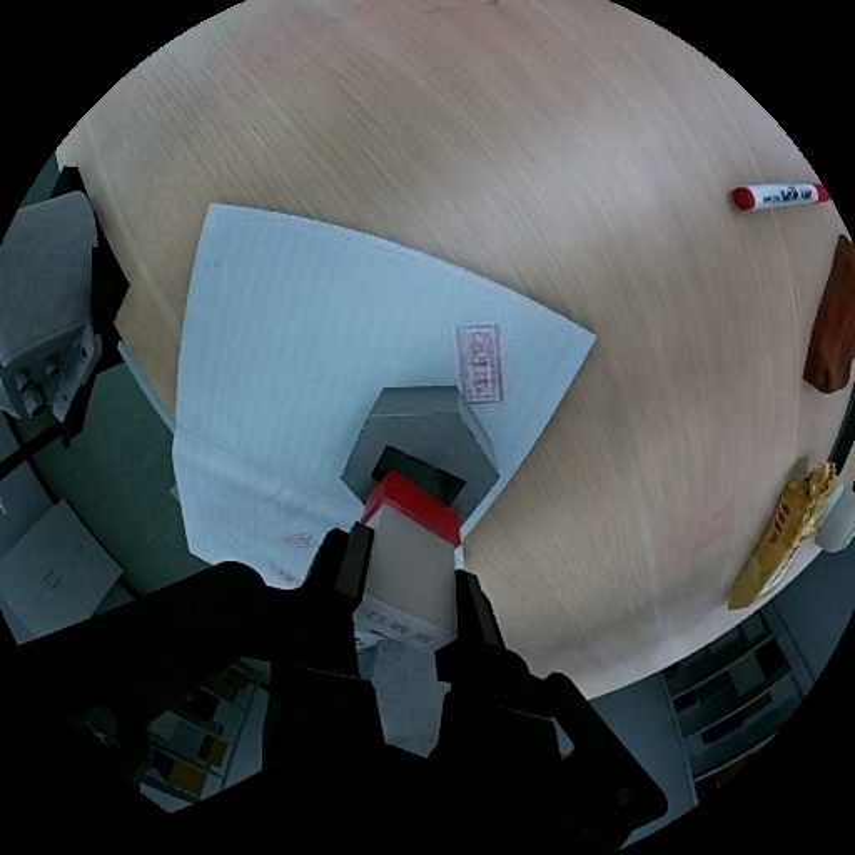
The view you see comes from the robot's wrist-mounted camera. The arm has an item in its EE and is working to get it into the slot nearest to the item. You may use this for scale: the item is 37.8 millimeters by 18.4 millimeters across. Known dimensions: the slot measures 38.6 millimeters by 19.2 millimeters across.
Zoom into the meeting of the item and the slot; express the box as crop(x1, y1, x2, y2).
crop(280, 370, 630, 720)
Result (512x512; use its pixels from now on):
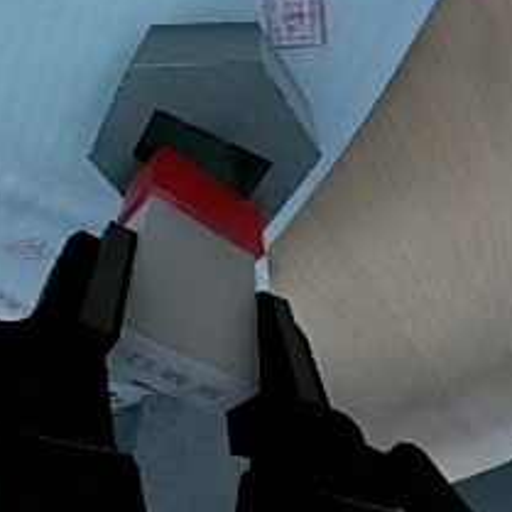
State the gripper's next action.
Swing the item's back end 5° away from the camera, pivoting on its leading end. Turn it 11° counterclockwise, as seen from its back end. Shift the item 12 mm toward the camera. Then push it straight in.
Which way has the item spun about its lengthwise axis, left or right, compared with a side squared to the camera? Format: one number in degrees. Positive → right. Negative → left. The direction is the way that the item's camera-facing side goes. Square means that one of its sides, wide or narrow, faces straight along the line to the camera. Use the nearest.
32
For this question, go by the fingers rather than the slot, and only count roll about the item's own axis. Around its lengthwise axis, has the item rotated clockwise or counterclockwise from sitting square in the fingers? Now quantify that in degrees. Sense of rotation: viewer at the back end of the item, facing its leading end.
Clockwise, 7°
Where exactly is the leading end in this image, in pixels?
(195, 198)
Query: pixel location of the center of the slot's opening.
(201, 160)
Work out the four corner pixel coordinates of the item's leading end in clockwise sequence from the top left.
(162, 143), (262, 210), (225, 245), (128, 183)
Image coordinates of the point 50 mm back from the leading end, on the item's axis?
(181, 324)
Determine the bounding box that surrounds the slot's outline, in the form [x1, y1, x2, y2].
[130, 107, 274, 205]
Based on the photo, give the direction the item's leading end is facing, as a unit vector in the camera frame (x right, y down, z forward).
[0.03, -0.36, 0.93]
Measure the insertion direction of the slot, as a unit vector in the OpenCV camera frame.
[0.06, -0.44, 0.90]
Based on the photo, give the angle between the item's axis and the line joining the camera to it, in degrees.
35°
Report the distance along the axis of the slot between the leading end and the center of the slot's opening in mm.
3 mm
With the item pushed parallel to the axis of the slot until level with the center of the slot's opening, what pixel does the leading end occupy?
(196, 191)
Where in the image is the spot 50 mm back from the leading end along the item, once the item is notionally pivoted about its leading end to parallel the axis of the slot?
(176, 334)
